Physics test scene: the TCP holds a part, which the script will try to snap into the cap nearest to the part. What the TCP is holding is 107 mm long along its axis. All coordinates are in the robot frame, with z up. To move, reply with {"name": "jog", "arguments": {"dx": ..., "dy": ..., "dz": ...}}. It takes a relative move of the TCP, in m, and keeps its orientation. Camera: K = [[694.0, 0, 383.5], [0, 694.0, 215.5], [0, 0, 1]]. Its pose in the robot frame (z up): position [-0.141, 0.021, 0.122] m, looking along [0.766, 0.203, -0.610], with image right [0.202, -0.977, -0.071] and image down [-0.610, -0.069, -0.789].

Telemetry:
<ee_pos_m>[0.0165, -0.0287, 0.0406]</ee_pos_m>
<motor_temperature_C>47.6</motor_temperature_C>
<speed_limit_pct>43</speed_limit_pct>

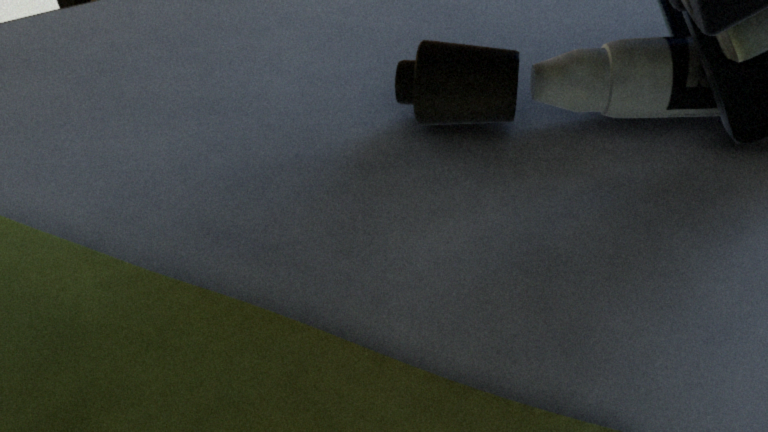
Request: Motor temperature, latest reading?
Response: 47.6 C
